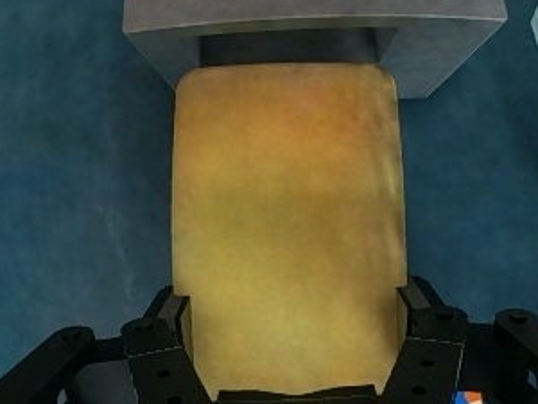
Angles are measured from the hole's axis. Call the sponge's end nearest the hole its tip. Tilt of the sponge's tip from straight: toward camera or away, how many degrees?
Away, 5°

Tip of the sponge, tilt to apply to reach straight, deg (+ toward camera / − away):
5°

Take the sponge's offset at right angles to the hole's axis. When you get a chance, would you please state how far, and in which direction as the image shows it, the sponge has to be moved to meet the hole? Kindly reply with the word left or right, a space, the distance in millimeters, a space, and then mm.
right 2.2 mm
